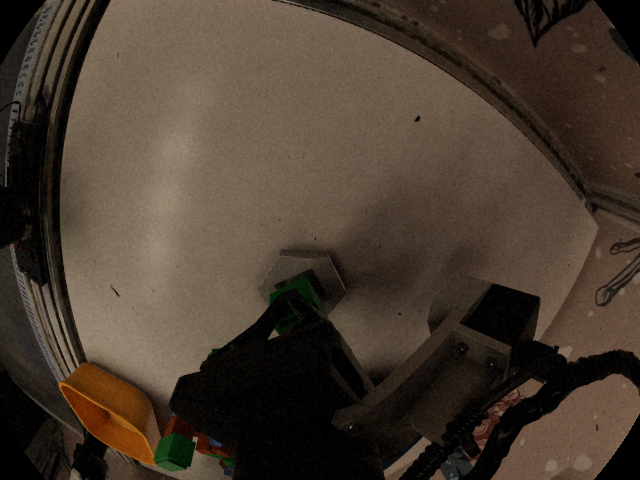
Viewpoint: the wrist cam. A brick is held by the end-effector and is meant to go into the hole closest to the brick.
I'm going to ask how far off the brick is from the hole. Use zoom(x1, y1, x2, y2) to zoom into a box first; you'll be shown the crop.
zoom(250, 230, 370, 350)
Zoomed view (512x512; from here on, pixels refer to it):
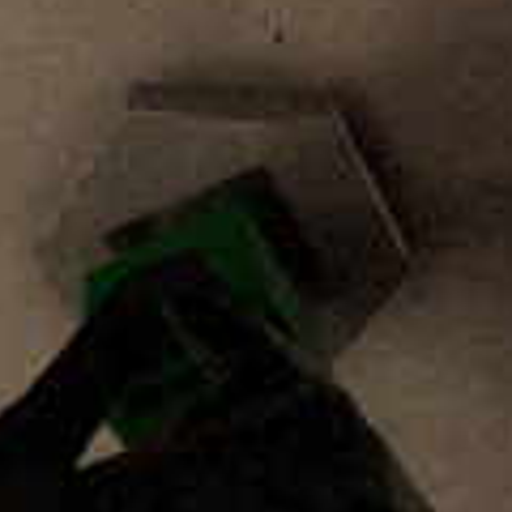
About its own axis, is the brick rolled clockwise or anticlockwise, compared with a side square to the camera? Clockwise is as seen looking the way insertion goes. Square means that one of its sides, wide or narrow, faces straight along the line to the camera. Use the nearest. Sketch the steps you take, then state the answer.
Across its leading end, its midline runs from (126, 338) to (277, 261)
Square to the camera, that would run from (116, 318) to (285, 282)
So it's rolled about 17° anticlockwise
So: anticlockwise
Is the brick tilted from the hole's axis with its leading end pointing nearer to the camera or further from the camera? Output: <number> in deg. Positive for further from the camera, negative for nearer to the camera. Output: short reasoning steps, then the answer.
If it were straight, the brick would be seen about 34° from end-on
It's seen about 32° from end-on
Its back end leans 34 - 32 = 2° nearer to the camera, so its leading end points further from the camera
So: +2
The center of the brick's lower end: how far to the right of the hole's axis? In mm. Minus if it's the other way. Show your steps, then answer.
Leading end at (201, 300), hole at (222, 268)
Gap along the axis ≈ 7.4 mm
Pushed straight in, it lands at (201, 278)
Its miss has a component of 20.7 px to the left
Scale that way ≈ 5.31 px/mm
Offset = 20.7 / 5.31 = 3.9 mm
So: -3.9
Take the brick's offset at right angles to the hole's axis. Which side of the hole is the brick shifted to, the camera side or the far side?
The far side, 2.5 mm.
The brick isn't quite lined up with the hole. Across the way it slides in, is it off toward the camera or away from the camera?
away
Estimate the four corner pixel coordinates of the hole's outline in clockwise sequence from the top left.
(101, 234), (262, 162), (338, 297), (186, 361)
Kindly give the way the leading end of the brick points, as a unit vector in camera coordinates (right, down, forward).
[-0.19, -0.30, 0.93]
